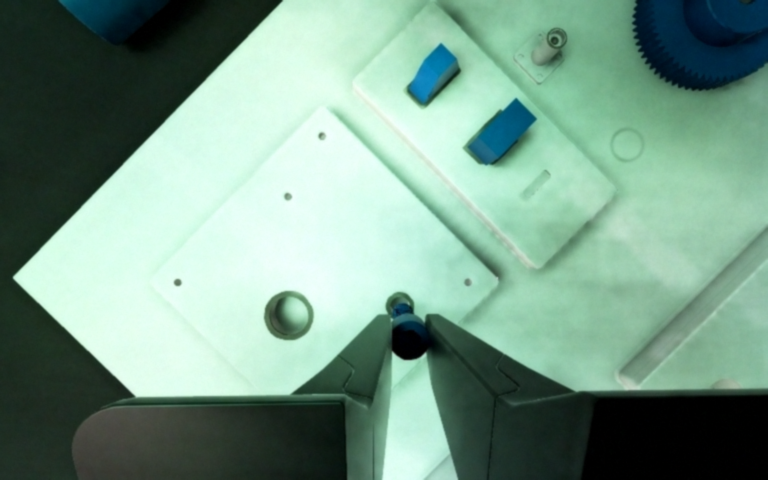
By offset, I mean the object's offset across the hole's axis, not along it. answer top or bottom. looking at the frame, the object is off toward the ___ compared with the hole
top

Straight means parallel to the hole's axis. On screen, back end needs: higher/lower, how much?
Higher, 4°

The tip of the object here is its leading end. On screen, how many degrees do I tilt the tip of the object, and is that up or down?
4°, down

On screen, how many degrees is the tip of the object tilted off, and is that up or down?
4°, up
